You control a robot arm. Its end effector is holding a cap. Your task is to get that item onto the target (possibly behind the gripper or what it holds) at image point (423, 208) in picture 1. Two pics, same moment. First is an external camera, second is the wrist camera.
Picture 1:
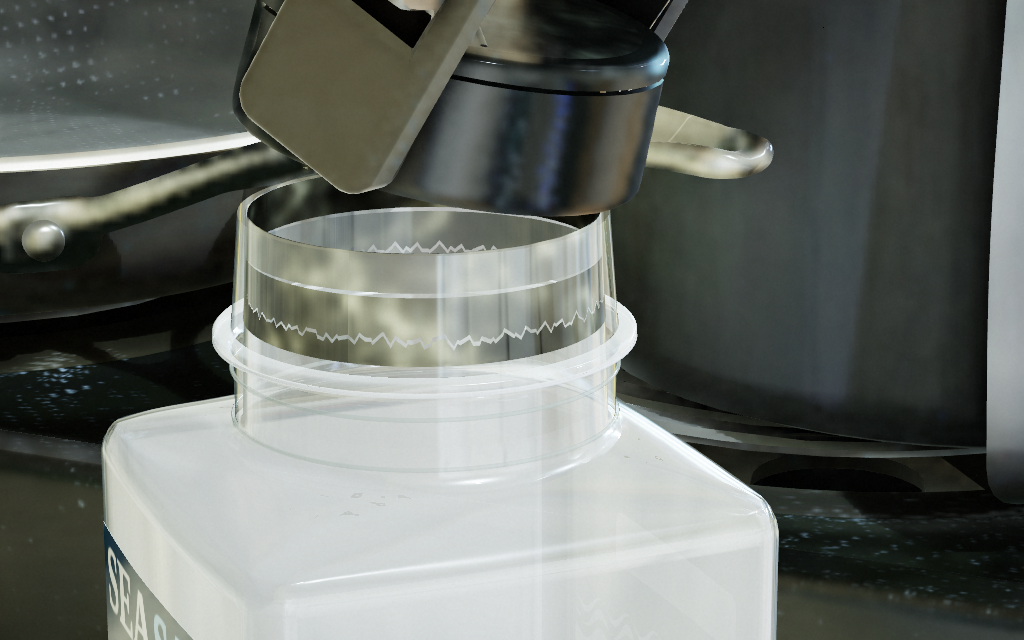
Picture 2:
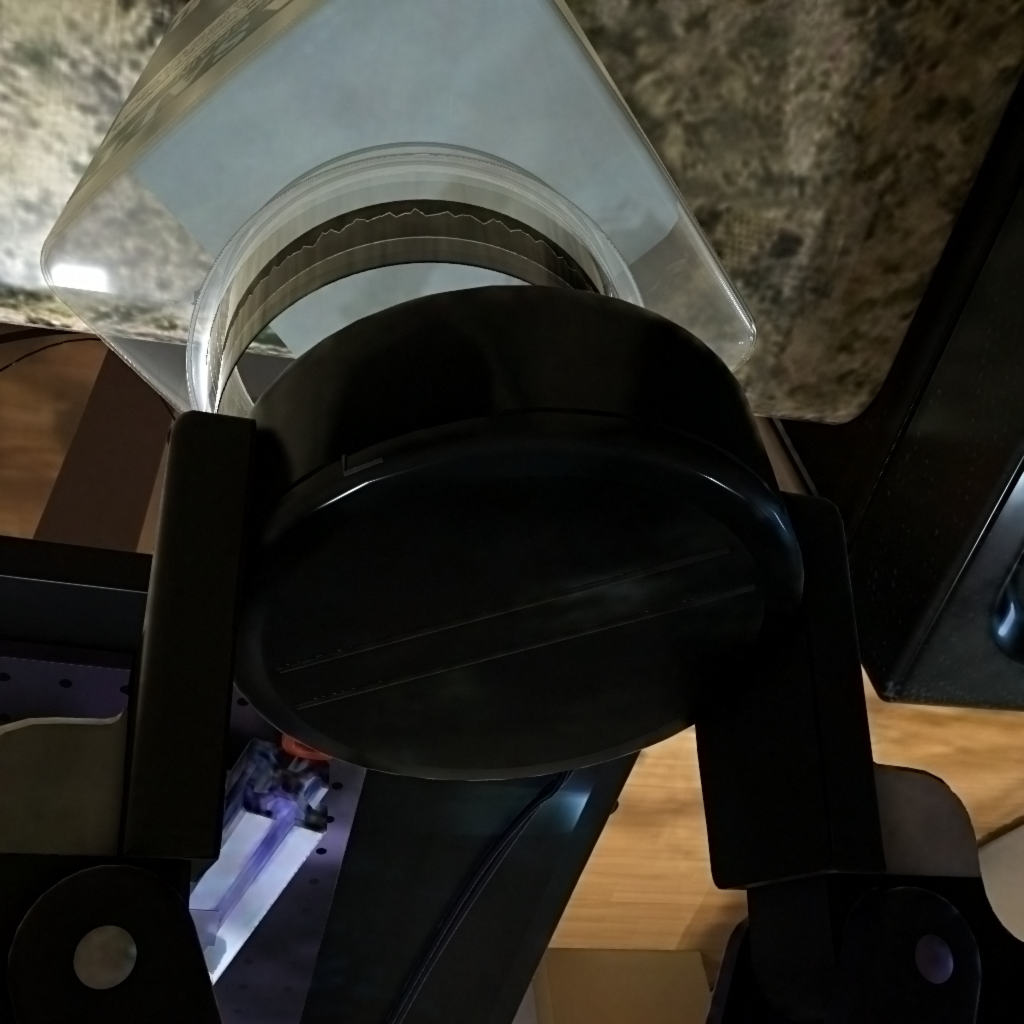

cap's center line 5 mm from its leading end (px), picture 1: (443, 109)
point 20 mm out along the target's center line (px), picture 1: (422, 56)
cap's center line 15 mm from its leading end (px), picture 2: (511, 607)
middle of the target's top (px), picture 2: (429, 459)
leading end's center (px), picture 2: (497, 492)
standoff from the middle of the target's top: 6.9 mm
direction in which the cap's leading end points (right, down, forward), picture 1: [-0.21, 0.93, 0.31]
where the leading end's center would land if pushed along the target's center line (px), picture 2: (491, 455)
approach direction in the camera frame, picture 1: [0.00, 0.96, 0.28]
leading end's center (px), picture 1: (435, 145)
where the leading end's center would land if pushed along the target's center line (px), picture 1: (436, 196)
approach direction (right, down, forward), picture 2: [-0.10, -0.59, 0.80]
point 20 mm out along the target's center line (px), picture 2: (438, 576)

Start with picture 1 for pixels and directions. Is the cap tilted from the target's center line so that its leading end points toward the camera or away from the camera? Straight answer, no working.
away

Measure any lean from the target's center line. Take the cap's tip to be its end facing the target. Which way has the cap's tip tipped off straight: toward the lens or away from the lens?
Away from the lens, by 3°.
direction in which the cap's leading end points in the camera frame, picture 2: [-0.10, -0.75, 0.65]

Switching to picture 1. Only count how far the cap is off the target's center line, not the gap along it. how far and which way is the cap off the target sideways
1.7 mm right

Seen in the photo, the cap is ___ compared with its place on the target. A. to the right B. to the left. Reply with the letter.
A

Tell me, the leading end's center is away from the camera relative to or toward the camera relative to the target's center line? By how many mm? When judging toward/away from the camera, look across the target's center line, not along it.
away, 6.5 mm
